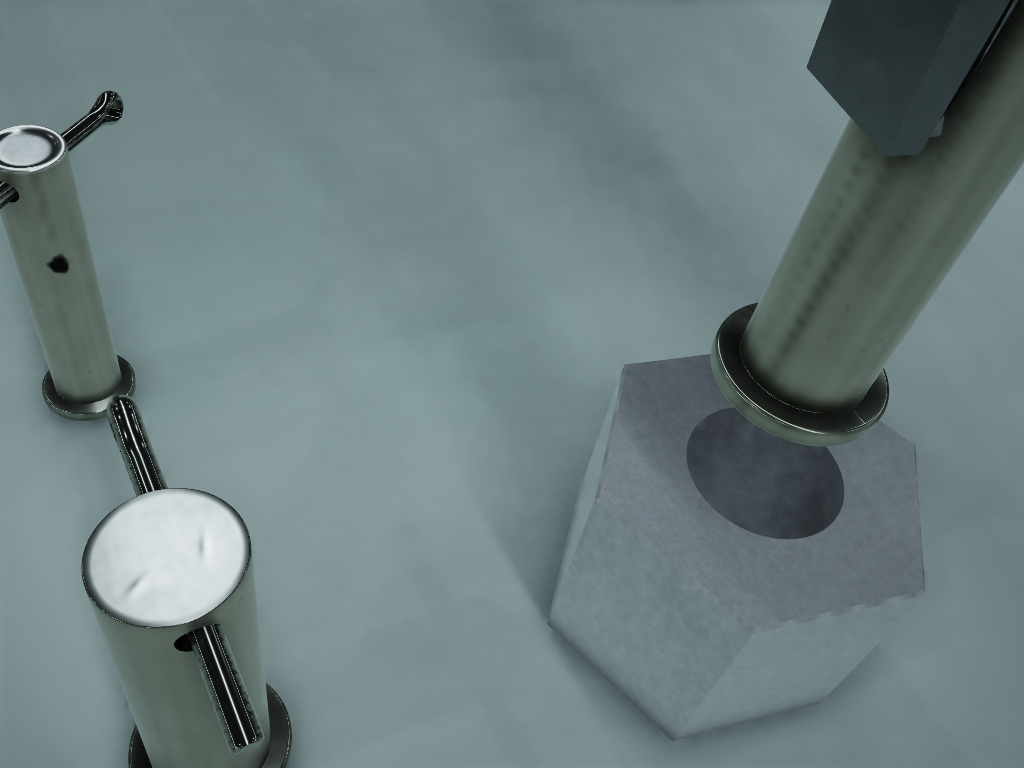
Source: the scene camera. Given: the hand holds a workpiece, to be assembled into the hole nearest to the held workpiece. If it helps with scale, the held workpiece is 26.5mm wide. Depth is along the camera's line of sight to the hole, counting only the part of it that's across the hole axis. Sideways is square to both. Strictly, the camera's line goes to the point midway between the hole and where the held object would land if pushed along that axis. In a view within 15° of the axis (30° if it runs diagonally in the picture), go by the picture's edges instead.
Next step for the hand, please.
Move the workpiece 0.0032 m to the right and 0.0047 m away from the viewer. Then push it straight in.
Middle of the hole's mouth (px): (765, 469)
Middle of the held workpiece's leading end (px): (795, 377)
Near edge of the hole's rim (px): (734, 524)
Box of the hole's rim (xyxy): [686, 406, 844, 539]
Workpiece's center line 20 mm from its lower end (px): (851, 280)
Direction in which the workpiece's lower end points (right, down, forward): [-0.16, 0.64, 0.75]
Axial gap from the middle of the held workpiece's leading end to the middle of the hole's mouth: 0.0261 m
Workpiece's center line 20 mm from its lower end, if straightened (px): (850, 280)
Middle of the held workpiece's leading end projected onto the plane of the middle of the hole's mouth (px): (738, 477)
